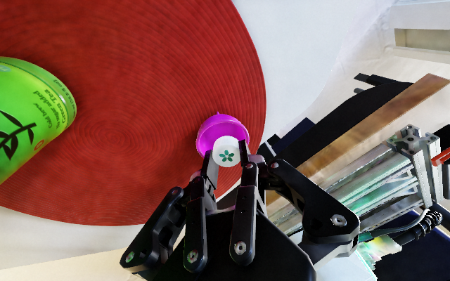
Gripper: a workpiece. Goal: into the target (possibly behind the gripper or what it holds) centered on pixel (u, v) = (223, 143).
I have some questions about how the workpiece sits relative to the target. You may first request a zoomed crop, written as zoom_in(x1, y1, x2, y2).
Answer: zoom_in(170, 100, 270, 200)
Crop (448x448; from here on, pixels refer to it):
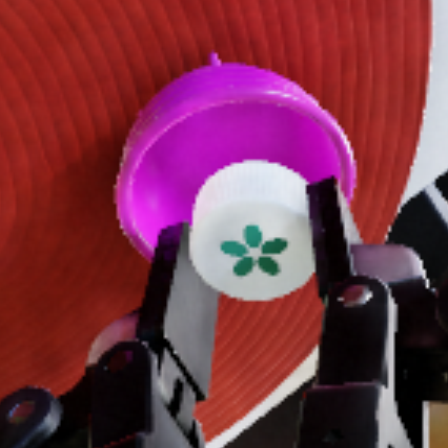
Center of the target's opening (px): (239, 196)
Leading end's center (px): (256, 212)
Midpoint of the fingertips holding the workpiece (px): (260, 231)
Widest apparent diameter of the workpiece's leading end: 123 px
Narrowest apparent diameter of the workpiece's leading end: 100 px
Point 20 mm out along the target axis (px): (255, 249)
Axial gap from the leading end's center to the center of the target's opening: 5.7 mm
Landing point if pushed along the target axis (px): (251, 198)
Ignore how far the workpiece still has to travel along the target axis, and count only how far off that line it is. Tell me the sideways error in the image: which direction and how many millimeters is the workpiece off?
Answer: Right, 2.7 mm
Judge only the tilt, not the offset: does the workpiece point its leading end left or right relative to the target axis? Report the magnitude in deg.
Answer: 11° right
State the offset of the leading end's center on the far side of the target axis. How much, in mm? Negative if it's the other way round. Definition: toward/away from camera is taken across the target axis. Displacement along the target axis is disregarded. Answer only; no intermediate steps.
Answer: 1.5
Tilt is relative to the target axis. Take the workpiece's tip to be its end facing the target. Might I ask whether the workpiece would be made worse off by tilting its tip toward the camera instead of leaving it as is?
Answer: No
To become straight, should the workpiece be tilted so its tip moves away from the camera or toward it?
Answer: It should be tilted so its tip moves toward the camera.
